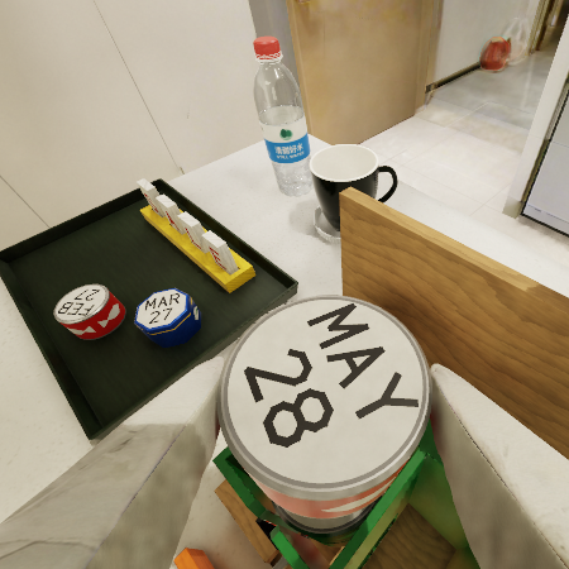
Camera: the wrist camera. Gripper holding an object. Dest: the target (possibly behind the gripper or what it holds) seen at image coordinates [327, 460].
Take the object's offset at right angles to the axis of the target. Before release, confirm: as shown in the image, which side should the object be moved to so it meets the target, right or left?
Left
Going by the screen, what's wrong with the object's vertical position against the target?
It's high
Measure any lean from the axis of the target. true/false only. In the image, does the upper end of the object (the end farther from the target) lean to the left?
false
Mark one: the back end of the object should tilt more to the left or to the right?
left
